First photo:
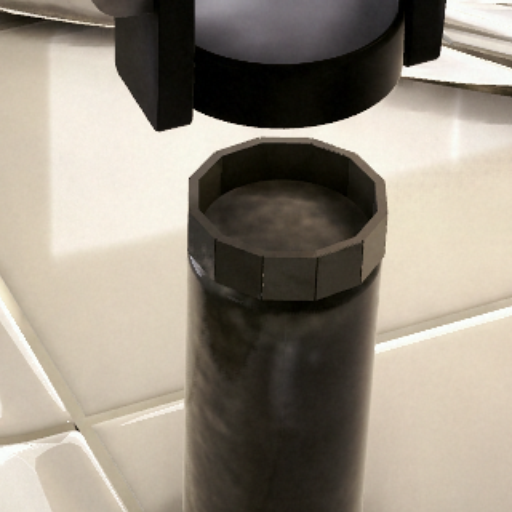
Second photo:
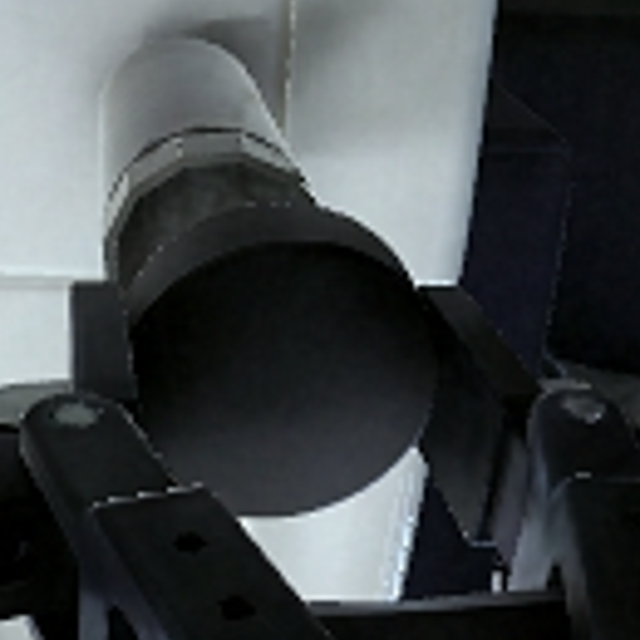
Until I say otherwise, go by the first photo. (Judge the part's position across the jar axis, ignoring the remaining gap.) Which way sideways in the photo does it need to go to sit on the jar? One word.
right

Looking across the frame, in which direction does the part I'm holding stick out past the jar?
To the left.

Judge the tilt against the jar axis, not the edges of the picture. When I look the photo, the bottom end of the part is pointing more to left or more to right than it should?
right

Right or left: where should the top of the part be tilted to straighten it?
right

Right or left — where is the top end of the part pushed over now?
It is pushed over to the left.

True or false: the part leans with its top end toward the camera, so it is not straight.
False

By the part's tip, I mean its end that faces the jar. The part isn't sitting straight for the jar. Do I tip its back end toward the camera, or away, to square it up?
Toward

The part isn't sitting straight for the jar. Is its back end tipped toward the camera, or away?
Away

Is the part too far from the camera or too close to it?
Too close to the camera, by 3.1 mm.

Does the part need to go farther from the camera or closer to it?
Farther from the camera, by 3.1 mm.
